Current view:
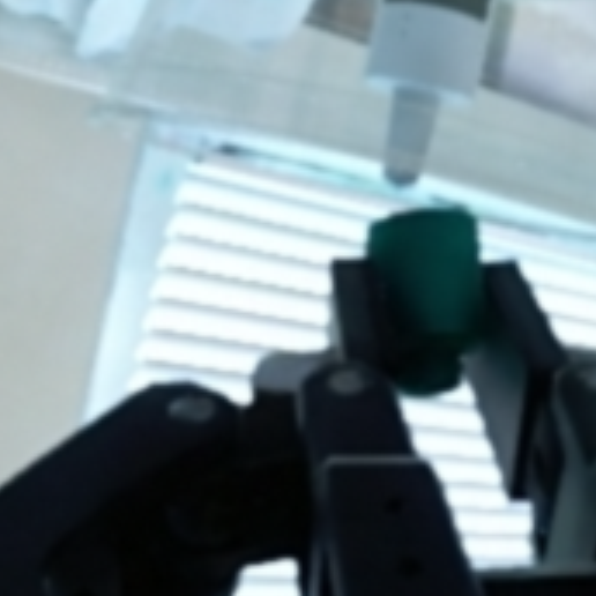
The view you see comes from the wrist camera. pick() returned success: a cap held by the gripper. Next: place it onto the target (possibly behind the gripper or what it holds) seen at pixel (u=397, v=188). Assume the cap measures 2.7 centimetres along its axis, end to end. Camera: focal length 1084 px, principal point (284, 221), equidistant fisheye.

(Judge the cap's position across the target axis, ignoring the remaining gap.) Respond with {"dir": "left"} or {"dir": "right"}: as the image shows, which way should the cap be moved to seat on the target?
{"dir": "left"}
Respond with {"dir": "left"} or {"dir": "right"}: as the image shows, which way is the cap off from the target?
{"dir": "right"}
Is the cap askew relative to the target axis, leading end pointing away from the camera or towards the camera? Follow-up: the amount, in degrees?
19 degrees away
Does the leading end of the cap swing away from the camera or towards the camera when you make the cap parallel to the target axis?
towards
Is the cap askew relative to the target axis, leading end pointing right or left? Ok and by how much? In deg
14 degrees left
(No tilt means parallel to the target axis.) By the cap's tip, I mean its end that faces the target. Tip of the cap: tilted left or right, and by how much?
Left by 14°
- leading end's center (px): (421, 223)
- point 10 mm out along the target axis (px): (383, 252)
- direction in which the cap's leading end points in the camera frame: [0.00, -0.94, 0.34]
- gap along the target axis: 4.3 mm
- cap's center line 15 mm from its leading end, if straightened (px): (401, 316)
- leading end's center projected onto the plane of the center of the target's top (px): (427, 197)
